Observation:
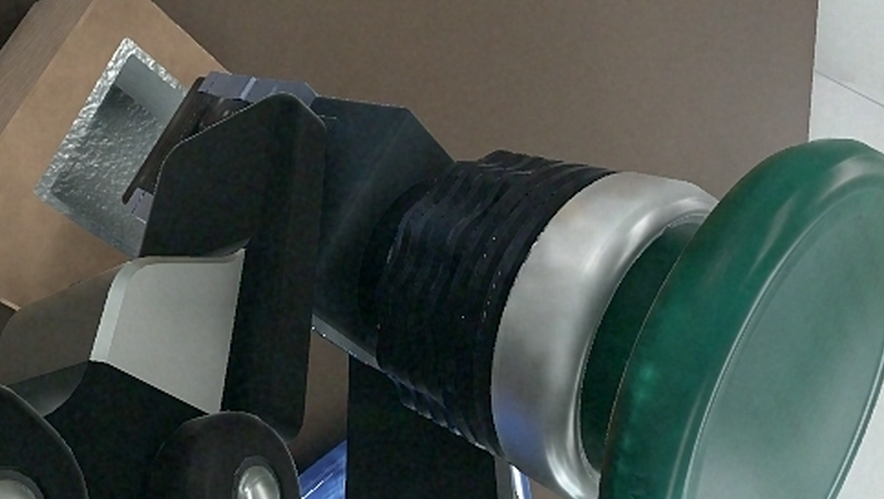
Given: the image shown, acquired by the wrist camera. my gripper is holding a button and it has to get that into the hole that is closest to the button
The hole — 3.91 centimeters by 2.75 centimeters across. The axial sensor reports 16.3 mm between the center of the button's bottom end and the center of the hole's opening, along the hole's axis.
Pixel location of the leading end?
(235,196)
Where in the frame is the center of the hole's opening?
(174,183)
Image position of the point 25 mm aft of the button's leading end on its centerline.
(334,235)
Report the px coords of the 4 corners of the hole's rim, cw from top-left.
(131,52), (279,178), (213,301), (42,190)
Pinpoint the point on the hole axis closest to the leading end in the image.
(226,188)
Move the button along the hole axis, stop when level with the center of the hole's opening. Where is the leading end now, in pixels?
(183,189)
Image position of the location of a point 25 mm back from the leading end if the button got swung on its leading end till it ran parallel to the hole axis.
(343,208)
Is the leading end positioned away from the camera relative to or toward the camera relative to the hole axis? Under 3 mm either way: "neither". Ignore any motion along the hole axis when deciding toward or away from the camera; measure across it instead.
neither
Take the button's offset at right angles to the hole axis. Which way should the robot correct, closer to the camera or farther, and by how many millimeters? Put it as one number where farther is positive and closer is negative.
-1.9 mm
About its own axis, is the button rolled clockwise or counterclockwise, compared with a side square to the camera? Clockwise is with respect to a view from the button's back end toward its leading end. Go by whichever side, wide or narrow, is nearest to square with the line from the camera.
clockwise
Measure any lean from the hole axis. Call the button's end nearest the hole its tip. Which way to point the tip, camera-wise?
Toward the camera.
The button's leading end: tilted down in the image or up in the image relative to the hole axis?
up
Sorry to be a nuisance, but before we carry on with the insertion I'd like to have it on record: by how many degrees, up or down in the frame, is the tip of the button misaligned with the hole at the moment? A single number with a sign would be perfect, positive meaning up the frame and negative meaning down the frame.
+8°
